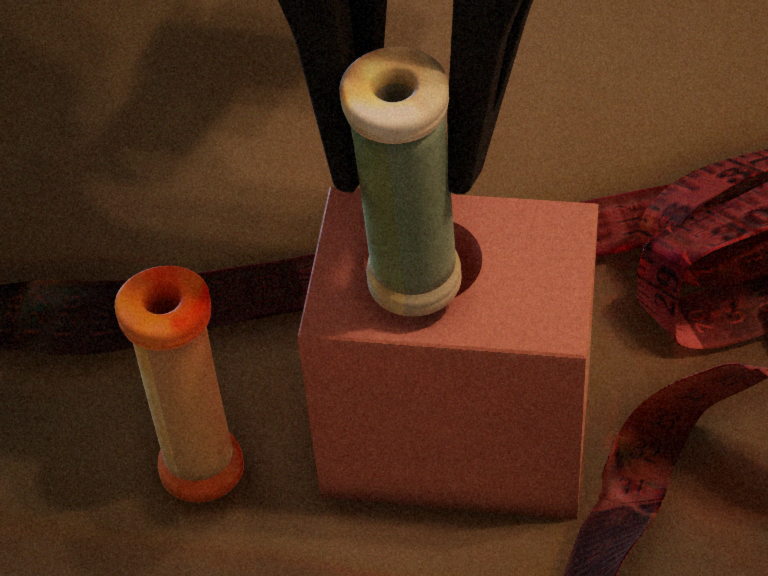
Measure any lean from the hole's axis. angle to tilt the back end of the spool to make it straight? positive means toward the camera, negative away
-5°
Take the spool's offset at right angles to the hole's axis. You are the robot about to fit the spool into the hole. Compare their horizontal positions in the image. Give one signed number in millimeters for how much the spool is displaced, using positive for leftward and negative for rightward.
+1.9 mm
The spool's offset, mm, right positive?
-1.9 mm
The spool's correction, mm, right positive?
1.9 mm
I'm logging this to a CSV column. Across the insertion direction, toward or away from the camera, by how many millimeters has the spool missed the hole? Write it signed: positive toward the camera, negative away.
8.8
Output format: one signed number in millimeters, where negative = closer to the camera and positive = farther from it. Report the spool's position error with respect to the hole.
-8.8
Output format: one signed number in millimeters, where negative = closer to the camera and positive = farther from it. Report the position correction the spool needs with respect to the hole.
8.8
